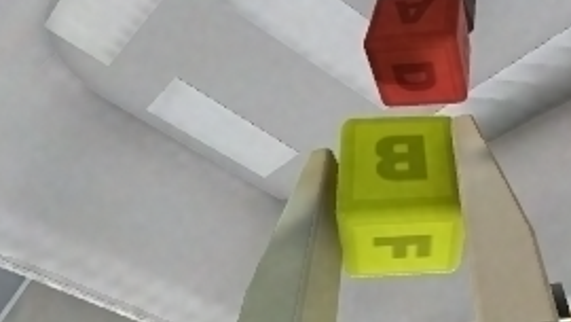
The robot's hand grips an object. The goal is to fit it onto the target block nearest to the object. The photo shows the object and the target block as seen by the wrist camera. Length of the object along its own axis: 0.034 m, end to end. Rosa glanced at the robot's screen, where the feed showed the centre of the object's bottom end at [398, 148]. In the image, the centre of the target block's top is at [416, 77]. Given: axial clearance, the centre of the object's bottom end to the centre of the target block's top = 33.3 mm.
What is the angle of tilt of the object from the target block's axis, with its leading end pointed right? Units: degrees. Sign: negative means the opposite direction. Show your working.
Leading end at [398, 148]
30 mm back along its center line: [402, 234]
If it were straight, that would be at [382, 233]
The difference has a component of 19.7 px right
At about 3.62 px/mm, that's 19.7 / 3.62 = 5.4 mm
Its back end leans asin(5.4 / 30) = 10° that way, so its leading end points left
Answer: -10

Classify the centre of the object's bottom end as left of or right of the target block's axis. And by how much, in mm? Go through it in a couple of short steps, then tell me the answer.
Leading end at [398, 148], target block at [416, 77]
Gap along the axis ≈ 33.3 mm
Pushed straight on, it lands at [411, 77]
Its miss has a component of 4.4 px left
Scale that way ≈ 2.72 px/mm
Offset = 4.4 / 2.72 = 1.6 mm
Answer: left, 1.6 mm

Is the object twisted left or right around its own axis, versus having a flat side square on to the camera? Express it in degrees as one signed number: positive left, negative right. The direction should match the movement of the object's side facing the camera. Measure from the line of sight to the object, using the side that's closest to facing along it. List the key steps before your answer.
Across its leading end, its midline runs from [346, 150] to [449, 146]
Square to the camera, that would run from [346, 151] to [449, 145]
So it's rolled about 2° right
Answer: -2

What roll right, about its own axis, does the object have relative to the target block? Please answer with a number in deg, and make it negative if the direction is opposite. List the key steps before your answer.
Across its leading end, its midline runs from [346, 150] to [449, 146]
Matched to the target block, that would run from [348, 157] to [449, 139]
So it's rolled about 13° right
Answer: 13

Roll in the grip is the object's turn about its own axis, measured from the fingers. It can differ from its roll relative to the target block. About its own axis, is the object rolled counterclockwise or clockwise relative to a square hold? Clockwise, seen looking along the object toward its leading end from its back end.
clockwise
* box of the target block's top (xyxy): [362, 39, 465, 109]
